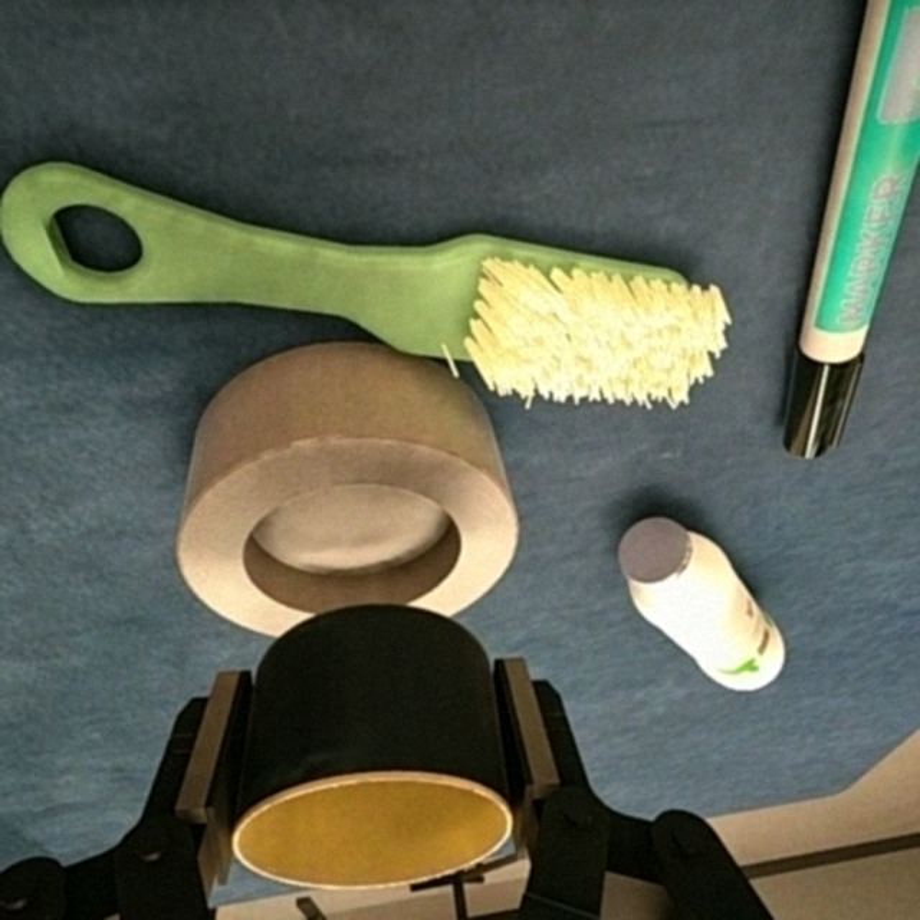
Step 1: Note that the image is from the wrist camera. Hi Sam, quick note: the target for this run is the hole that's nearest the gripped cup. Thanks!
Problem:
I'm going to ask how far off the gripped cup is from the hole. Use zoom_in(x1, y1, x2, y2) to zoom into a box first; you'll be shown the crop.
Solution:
zoom_in(20, 330, 570, 880)
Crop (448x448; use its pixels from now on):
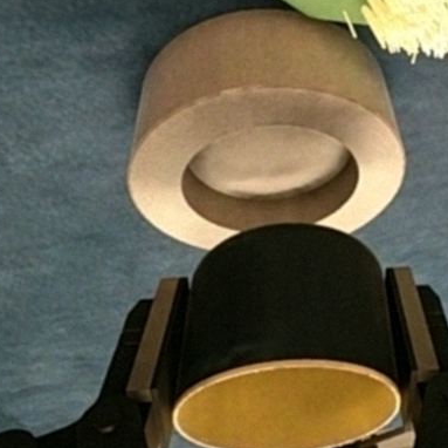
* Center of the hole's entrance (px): (272, 185)
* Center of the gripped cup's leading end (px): (289, 271)
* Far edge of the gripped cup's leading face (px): (291, 314)
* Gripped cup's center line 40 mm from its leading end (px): (289, 410)
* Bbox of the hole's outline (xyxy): [180, 125, 359, 233]
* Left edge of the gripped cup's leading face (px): (202, 275)
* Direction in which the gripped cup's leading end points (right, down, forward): [-0.10, -0.65, 0.75]
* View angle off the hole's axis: 53 degrees
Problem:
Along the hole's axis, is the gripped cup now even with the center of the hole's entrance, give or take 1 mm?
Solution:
No
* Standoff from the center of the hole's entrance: 29.9 mm
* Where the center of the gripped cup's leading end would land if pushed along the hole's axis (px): (283, 192)
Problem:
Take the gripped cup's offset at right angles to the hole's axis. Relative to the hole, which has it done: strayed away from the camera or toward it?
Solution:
away
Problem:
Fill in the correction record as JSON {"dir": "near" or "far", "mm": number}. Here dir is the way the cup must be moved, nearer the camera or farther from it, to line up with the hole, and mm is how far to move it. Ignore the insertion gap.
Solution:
{"dir": "near", "mm": 4.5}
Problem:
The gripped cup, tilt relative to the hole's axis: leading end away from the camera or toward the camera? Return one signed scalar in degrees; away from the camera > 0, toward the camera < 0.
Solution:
4
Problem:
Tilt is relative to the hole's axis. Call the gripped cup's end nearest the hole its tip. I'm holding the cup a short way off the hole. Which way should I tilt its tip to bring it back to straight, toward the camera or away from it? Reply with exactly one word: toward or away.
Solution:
toward
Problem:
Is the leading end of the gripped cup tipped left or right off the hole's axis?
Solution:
Right
